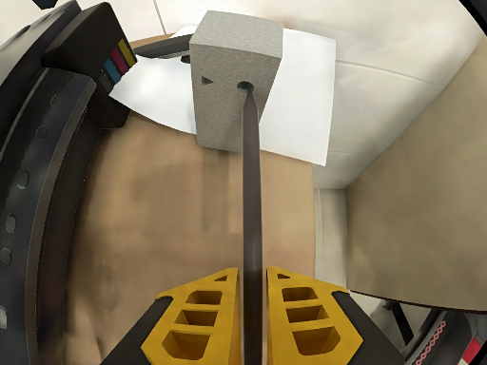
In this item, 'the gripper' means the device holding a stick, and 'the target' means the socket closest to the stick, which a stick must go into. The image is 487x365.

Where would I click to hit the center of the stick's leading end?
(249, 88)
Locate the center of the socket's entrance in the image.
(245, 87)
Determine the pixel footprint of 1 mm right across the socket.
1.8
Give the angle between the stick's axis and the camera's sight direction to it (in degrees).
49
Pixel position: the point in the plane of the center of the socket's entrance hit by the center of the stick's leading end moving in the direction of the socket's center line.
(249, 88)
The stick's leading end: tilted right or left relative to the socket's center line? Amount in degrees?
8 deg left
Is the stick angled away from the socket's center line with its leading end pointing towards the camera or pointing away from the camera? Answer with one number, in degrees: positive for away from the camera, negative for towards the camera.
-3
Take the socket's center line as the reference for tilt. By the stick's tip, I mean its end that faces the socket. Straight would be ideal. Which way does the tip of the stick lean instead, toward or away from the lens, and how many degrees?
Toward the lens, 3°
